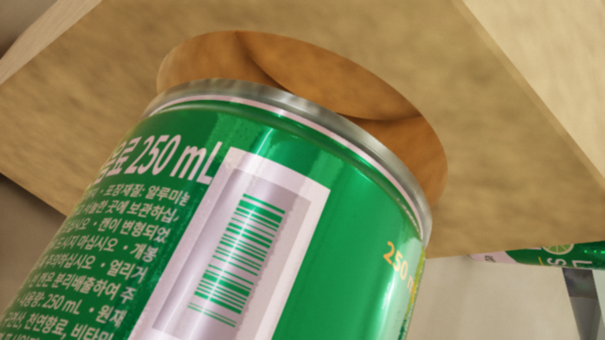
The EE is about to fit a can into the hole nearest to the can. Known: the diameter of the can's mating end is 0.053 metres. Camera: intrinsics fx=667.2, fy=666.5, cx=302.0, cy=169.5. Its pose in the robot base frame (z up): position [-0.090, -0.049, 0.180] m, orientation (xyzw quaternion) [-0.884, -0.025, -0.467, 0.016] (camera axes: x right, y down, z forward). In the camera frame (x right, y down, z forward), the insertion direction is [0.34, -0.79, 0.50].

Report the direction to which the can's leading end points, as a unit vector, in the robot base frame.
[0.58, 0.81, -0.01]

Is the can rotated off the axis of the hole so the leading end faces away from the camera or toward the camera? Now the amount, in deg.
away, 1°

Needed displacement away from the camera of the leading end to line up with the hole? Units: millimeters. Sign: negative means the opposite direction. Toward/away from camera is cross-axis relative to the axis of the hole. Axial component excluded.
5

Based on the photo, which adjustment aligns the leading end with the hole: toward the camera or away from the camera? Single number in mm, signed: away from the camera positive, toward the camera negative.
5

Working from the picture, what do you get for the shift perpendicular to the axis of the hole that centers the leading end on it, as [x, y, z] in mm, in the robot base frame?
[2.6, -1.7, -3.8]

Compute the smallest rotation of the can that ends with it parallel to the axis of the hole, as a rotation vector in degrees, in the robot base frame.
[0, 0, 1]

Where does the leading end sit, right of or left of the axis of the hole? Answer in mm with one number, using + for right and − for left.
1
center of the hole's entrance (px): x=296, y=144
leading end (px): x=282, y=185
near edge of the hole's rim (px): x=336, y=52
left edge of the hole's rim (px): x=156, y=82
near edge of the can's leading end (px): x=321, y=100
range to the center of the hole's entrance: 12.1 cm
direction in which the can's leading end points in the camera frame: [0.35, -0.78, 0.52]

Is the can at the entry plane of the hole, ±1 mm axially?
no
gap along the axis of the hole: 12 mm
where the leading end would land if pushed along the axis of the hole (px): x=306, y=132
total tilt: 1°
